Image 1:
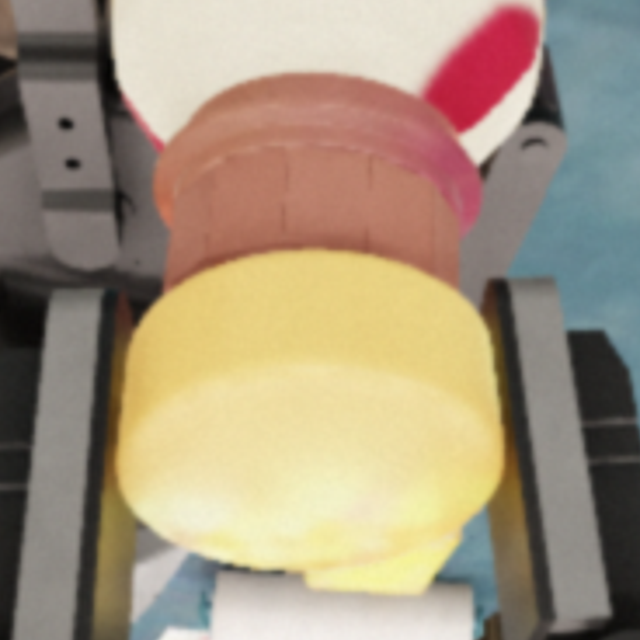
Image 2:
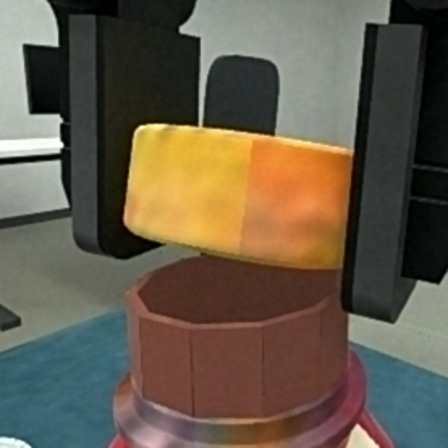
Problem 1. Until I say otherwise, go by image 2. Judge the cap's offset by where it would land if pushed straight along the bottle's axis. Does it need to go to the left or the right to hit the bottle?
left

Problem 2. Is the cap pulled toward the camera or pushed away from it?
pushed

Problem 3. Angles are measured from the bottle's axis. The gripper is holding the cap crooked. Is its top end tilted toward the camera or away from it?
away

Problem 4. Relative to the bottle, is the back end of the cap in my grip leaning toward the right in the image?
Yes

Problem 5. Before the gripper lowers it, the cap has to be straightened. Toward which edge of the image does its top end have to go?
Left

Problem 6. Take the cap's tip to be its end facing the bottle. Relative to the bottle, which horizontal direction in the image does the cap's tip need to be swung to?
Right
